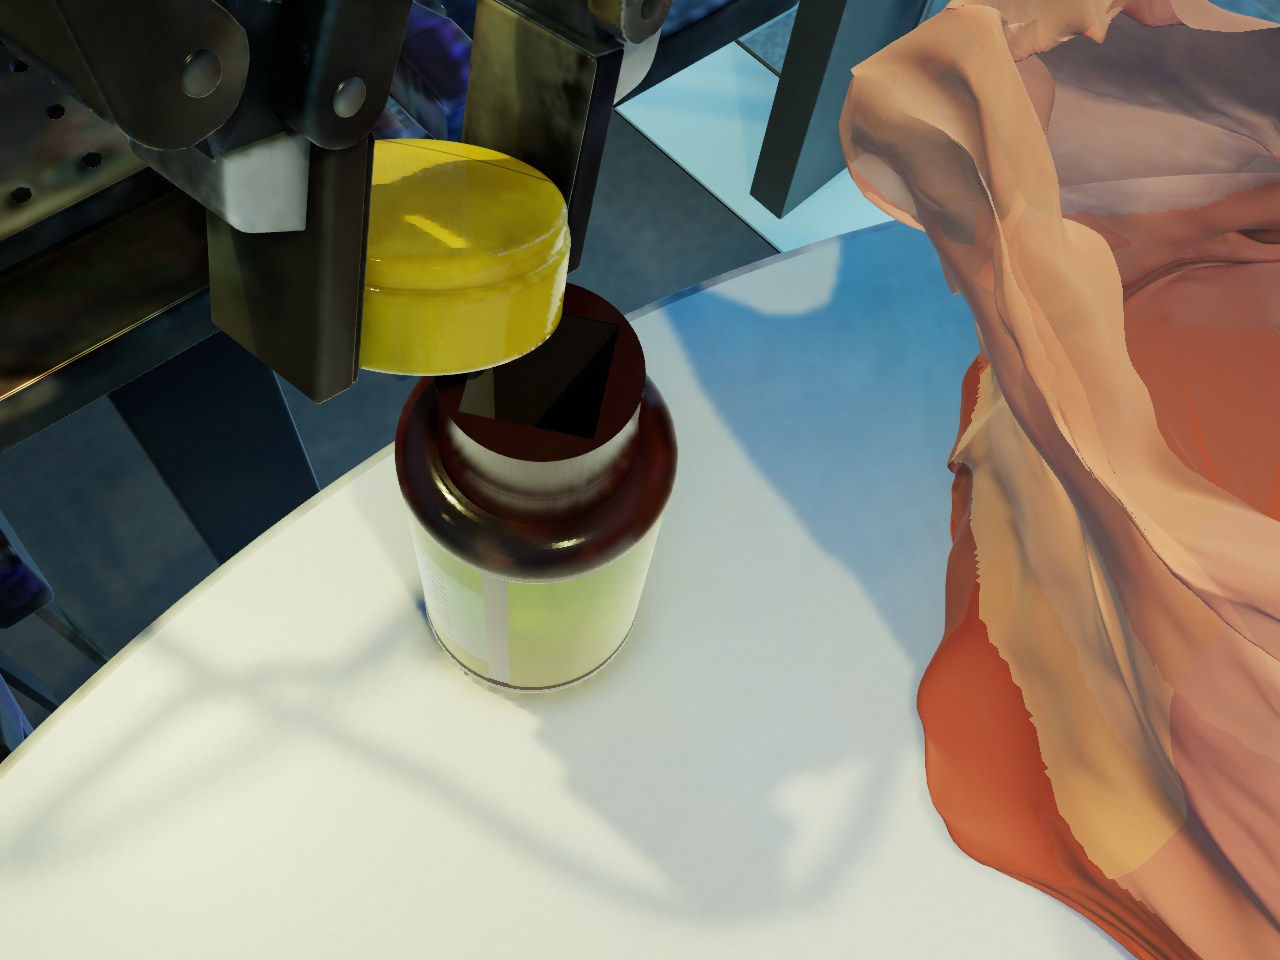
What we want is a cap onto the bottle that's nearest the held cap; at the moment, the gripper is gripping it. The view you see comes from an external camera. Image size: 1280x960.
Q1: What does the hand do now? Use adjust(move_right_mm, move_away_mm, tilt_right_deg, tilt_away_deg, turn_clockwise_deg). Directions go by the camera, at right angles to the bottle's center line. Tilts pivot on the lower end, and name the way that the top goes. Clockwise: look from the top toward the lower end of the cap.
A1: adjust(17.0, -3.1, -4, -27, 0)
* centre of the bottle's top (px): (541, 367)
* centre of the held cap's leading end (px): (422, 298)
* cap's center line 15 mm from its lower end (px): (421, 201)
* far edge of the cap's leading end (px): (420, 234)
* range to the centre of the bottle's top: 18.5 cm
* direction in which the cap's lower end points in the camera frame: [-0.10, 0.79, 0.61]
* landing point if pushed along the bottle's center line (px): (429, 354)
